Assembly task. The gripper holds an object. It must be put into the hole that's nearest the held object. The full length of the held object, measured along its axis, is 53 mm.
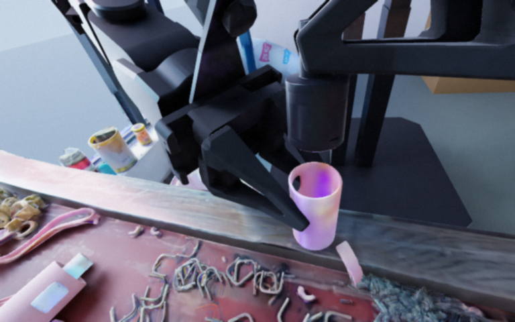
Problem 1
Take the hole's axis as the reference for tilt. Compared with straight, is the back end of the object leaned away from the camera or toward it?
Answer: Away from the camera
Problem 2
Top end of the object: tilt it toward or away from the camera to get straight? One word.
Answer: toward
